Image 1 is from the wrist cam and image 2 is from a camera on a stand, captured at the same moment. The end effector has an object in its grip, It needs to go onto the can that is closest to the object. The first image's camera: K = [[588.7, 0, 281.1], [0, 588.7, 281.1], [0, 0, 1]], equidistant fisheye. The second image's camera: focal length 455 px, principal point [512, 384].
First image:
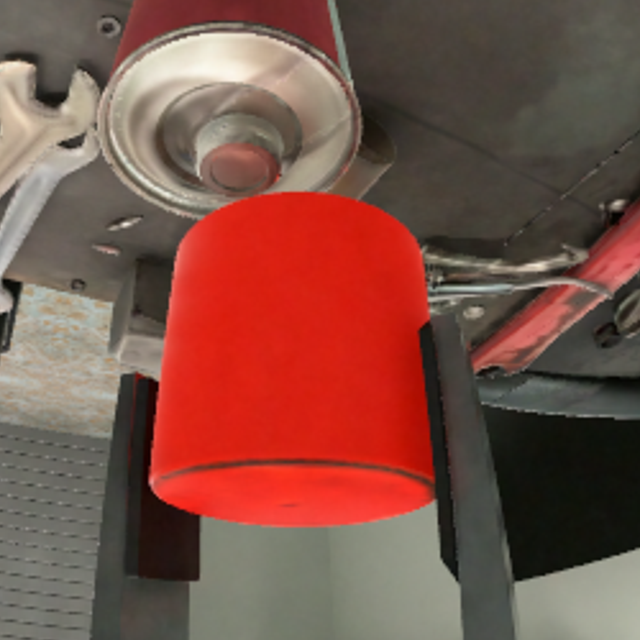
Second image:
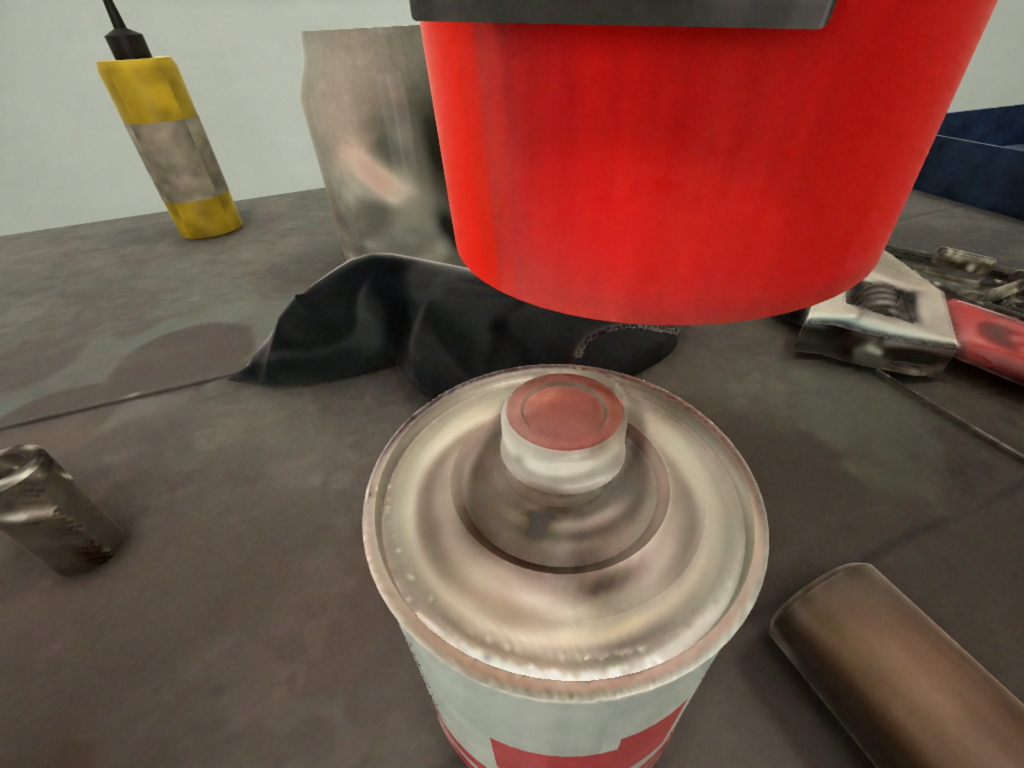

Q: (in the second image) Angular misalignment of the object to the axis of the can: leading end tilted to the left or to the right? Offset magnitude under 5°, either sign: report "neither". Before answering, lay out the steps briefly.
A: Leading end at [648, 216]
20 mm back along its center line: [667, 45]
If it were straight, that would be at [673, 44]
The difference has a component of 6.2 px to the left
At about 8.92 px/mm, that's 6.2 / 8.92 = 0.7 mm
Its tail end leans asin(0.7 / 20) = 2° that way, so its leading end points to the right
Answer: neither

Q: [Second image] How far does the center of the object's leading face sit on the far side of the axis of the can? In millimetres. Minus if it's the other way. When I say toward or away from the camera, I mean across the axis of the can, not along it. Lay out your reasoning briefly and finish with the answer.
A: The second image: leading end at [648, 216], can at [563, 408]
The first image: leading end at [299, 276], can at [238, 171]
Let g be the gap along the axis, d the offset away from the second image's camera, and s the offset to the right in the second image
s ≈ 10.4 mm
In the second image it looks 28.3 mm out along the axis: 0.75 g + 0.66 d - 0.06 s = 28.3
In the first image it looks 23.5 mm out along the axis: 0.71 g - 0.39 d + 0.59 s = 23.5
Solving: g = 29.9 mm, d = 9.9 mm
Answer: 9.9

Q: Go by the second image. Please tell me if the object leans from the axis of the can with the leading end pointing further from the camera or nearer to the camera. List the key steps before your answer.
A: If it were straight, the object would be seen about 71° from end-on
It's seen about 69° from end-on
Its tail end leans 71 - 69 = 2° nearer to the camera, so its leading end points further from the camera
Answer: Further
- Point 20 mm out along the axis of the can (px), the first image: [237, 232]
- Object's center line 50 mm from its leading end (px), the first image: [297, 495]
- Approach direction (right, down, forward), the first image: [-0.03, -0.83, 0.56]
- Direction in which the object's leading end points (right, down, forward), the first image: [0.02, -0.82, 0.57]
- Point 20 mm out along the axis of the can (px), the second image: [567, 306]
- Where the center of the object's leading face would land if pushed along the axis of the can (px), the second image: [625, 378]
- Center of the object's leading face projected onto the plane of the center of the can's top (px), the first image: [293, 181]

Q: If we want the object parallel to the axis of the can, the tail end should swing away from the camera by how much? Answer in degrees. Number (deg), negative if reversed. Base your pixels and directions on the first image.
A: 0
